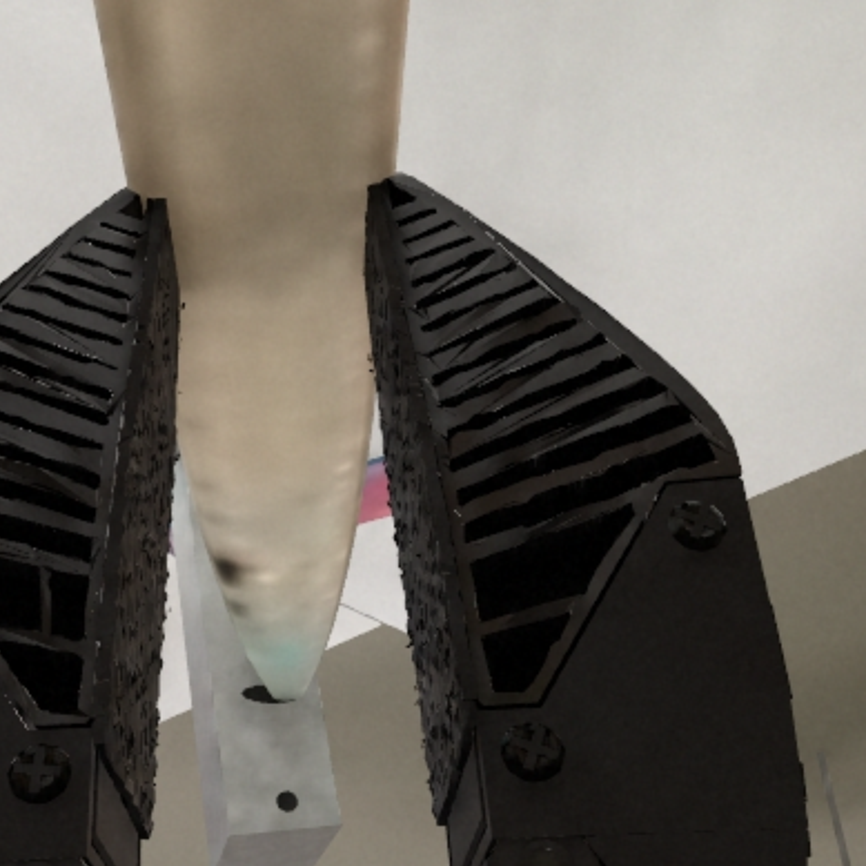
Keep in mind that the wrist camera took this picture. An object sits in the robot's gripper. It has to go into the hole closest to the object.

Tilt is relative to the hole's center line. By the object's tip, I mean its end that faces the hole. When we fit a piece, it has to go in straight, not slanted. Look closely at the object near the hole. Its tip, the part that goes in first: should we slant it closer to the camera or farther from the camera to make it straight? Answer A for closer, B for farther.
A
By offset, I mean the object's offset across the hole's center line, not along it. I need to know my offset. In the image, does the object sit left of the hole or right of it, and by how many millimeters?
Right of it, 3.7 mm
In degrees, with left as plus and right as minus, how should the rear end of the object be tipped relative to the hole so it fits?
-10°
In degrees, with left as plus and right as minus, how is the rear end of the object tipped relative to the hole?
+10°
